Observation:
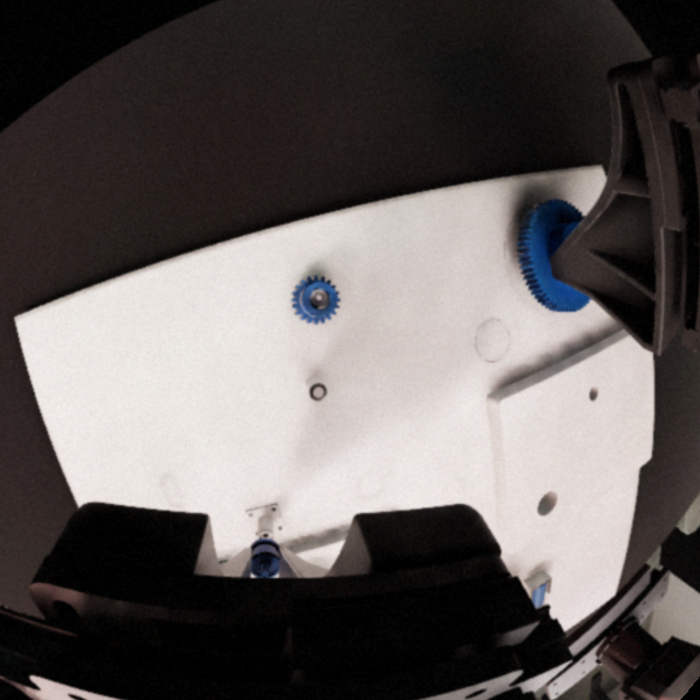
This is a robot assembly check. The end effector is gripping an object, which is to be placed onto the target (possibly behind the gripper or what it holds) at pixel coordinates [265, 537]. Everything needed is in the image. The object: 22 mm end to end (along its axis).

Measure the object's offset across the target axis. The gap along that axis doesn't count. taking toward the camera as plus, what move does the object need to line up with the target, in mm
-3.7 mm
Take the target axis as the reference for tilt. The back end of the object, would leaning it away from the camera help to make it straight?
Yes
